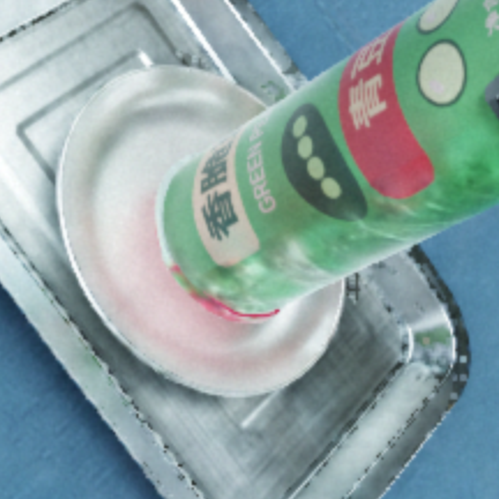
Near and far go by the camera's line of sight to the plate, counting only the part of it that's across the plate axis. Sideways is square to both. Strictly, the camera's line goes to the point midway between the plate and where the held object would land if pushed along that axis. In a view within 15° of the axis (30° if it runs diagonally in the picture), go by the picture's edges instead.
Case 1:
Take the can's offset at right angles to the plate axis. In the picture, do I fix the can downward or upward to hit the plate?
Fix it upward in the picture.
